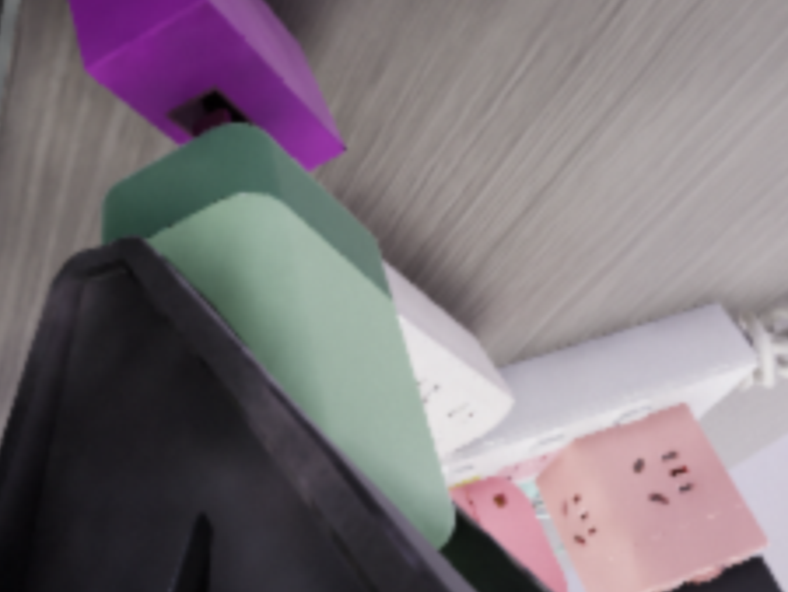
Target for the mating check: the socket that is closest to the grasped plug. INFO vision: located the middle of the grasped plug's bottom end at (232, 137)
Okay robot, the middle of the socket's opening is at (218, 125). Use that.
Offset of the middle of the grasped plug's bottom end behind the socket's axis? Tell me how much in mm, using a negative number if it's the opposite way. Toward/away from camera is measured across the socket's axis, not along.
0.0

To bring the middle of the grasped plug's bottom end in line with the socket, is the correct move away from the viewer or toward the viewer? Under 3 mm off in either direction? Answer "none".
none

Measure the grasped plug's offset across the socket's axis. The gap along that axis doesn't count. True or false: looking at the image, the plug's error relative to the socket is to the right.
True

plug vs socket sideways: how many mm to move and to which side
1.6 mm, left

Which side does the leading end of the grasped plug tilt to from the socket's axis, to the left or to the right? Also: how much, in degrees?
7.5° right

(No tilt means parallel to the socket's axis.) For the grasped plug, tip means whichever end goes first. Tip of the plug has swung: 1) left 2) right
2

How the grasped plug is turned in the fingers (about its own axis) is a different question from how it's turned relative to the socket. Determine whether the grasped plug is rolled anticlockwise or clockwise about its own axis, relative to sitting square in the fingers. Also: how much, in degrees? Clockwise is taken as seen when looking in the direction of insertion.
0.7° anticlockwise

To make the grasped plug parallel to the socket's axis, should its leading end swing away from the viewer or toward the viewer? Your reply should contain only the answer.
Toward

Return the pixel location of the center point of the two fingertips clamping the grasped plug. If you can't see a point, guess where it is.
(282, 330)

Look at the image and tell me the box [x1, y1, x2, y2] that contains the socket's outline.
[170, 89, 261, 157]

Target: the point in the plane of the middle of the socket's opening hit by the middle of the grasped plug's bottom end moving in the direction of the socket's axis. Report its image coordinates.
(227, 121)

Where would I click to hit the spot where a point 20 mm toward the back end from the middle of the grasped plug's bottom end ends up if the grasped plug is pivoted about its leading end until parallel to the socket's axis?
(269, 244)
